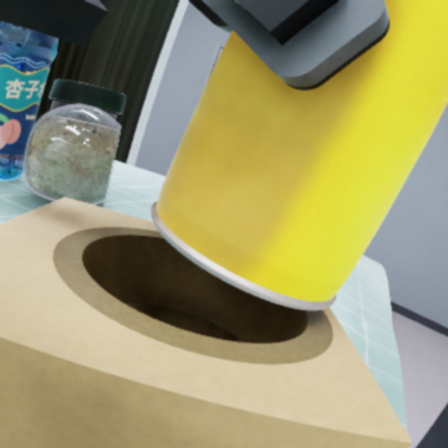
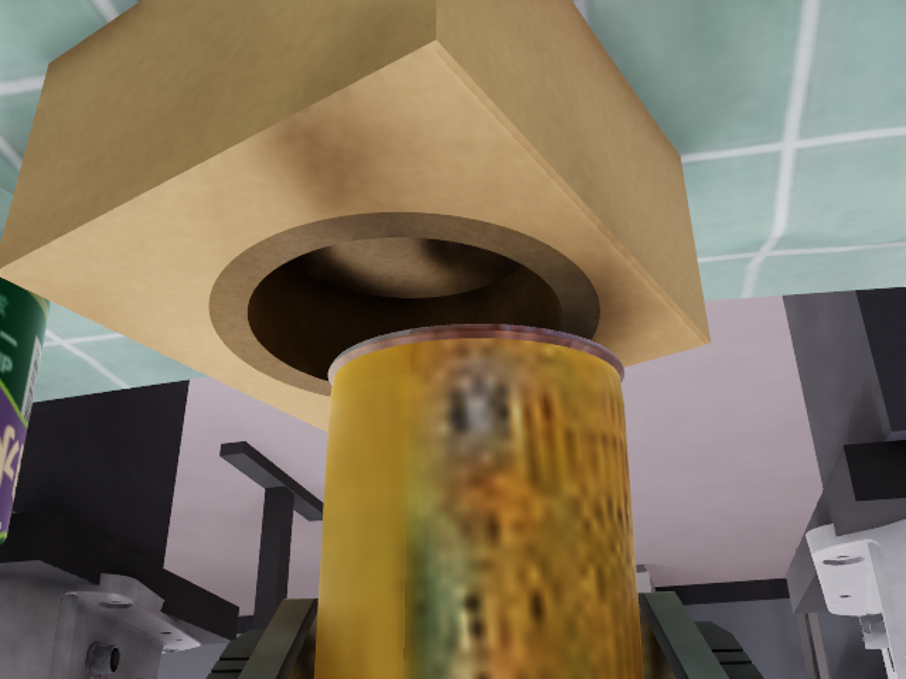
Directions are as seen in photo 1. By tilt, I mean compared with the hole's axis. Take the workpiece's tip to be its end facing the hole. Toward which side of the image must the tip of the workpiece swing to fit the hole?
Right
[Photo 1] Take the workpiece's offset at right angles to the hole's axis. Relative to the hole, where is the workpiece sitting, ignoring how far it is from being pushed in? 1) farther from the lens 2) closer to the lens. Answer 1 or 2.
1
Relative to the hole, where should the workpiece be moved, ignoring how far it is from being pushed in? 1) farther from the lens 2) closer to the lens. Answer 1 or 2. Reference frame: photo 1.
2
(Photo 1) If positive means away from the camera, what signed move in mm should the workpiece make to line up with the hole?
-9.2 mm
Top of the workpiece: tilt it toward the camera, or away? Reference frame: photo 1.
Away
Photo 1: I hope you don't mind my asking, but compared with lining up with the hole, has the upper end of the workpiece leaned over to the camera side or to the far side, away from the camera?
Camera side
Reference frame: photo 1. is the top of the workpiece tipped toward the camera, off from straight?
yes
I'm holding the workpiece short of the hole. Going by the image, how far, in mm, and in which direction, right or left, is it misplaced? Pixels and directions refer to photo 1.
8.3 mm, right
